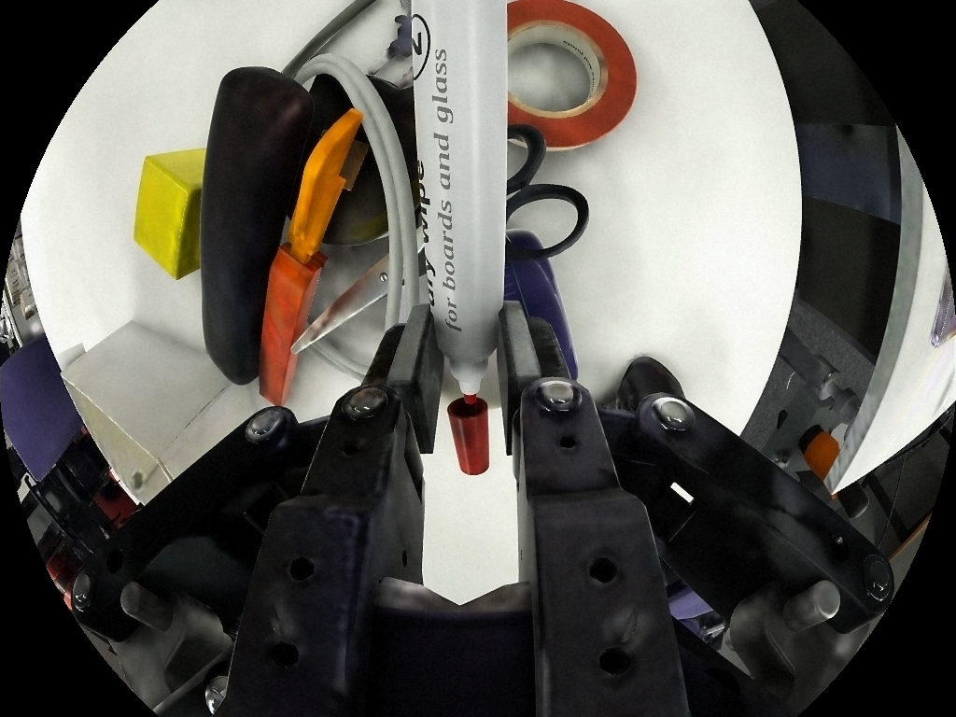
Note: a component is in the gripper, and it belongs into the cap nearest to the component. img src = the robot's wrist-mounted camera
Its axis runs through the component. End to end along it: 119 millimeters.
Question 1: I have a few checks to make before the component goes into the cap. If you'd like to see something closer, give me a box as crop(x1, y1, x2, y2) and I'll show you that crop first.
crop(360, 290, 560, 490)
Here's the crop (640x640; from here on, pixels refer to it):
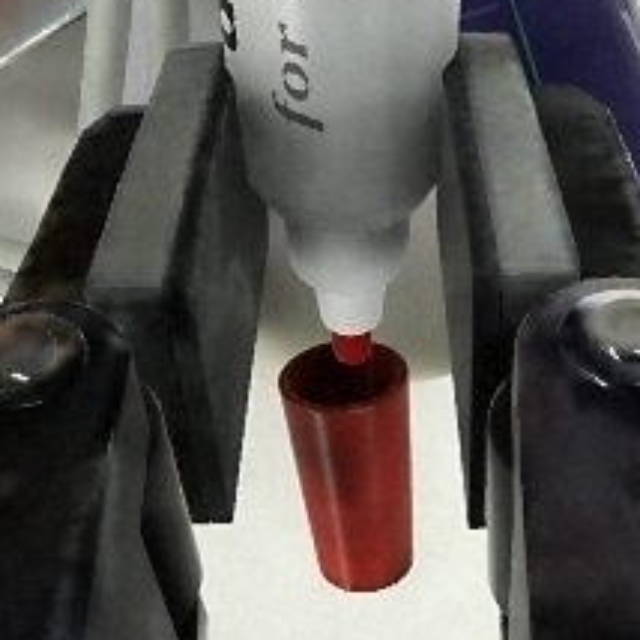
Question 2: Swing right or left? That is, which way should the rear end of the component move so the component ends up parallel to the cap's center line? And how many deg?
Left, 2.8 degrees
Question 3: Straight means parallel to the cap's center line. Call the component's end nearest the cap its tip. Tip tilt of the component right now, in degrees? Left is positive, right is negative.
+2.8°
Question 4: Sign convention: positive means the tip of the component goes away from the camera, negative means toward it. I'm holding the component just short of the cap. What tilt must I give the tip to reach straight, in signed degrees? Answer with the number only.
-15.3
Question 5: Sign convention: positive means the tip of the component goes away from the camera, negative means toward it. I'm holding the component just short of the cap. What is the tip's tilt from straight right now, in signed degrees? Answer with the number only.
15.3
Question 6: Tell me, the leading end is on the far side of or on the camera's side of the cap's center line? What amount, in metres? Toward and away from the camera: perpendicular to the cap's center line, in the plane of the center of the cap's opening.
Camera's side, 0.0074 m
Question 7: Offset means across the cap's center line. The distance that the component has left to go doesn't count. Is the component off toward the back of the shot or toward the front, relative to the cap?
Toward the front
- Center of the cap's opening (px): (343, 372)
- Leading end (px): (352, 356)
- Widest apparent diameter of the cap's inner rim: 111 px
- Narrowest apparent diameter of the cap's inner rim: 60 px
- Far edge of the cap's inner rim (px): (340, 343)
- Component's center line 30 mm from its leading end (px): (343, 114)
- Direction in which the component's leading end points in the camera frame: [0.01, 0.77, 0.64]
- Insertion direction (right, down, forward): [0.08, 0.90, 0.42]
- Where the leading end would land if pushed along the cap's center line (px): (358, 409)
